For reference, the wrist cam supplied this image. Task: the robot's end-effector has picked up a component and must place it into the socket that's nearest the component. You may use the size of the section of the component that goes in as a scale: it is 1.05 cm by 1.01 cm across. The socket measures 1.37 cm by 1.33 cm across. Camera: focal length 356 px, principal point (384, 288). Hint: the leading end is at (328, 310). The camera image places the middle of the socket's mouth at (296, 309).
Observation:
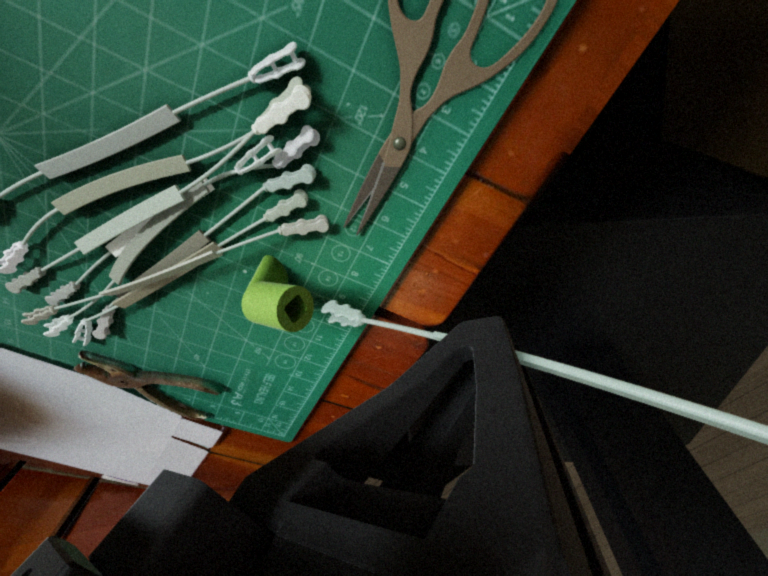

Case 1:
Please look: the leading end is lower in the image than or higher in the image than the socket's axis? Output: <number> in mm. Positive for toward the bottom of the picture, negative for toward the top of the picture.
-2.5
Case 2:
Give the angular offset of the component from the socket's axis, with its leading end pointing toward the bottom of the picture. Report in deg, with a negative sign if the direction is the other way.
-5
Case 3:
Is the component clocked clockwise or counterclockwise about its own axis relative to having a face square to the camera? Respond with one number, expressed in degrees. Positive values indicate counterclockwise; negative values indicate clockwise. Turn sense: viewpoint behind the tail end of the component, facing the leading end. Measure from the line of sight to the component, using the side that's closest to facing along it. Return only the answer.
-34
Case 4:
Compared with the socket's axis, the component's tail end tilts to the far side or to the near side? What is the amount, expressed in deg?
11° to the near side
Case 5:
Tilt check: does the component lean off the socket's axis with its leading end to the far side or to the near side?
far side
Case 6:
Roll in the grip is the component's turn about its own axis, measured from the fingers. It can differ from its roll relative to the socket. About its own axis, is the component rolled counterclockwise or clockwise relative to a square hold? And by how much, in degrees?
2° clockwise
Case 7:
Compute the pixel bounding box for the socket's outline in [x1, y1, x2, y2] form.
[283, 293, 308, 324]
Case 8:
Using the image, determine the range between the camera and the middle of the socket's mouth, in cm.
22.4 cm
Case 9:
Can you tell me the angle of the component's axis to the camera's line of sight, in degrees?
34
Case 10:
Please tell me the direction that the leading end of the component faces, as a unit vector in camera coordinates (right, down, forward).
[-0.65, -0.13, 0.75]
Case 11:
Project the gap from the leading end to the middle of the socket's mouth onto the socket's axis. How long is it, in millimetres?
27.6 mm
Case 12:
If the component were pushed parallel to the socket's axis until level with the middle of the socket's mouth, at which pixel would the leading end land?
(297, 305)
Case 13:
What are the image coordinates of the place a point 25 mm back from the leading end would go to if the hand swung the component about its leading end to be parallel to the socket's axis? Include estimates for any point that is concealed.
(362, 316)
